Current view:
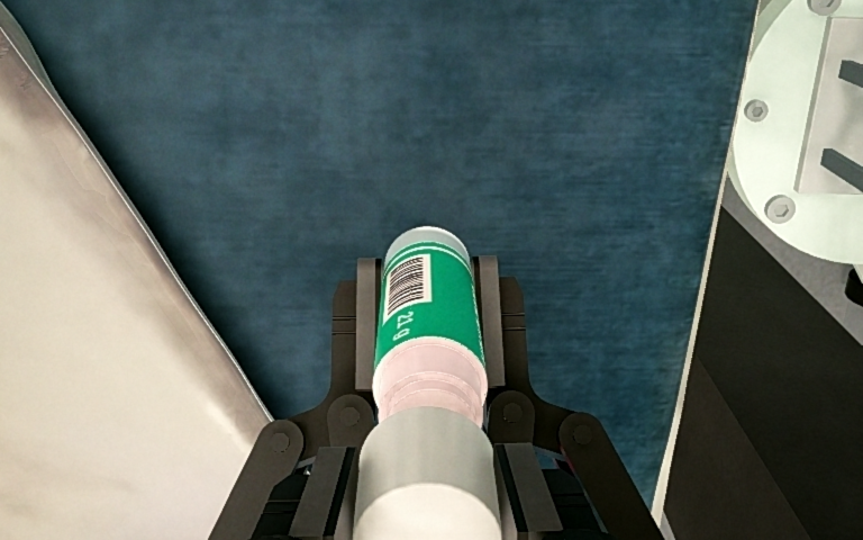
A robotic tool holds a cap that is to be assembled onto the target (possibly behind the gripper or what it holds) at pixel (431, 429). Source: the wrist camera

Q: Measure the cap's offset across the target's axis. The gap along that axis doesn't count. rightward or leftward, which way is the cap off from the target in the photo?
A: leftward

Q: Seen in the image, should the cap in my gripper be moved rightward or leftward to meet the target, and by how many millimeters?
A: Rightward, 1.0 mm

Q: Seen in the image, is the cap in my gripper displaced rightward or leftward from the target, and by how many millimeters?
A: Leftward, 1.0 mm

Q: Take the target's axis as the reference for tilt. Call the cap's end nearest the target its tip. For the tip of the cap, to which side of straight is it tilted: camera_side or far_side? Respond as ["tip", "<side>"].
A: ["tip", "far_side"]
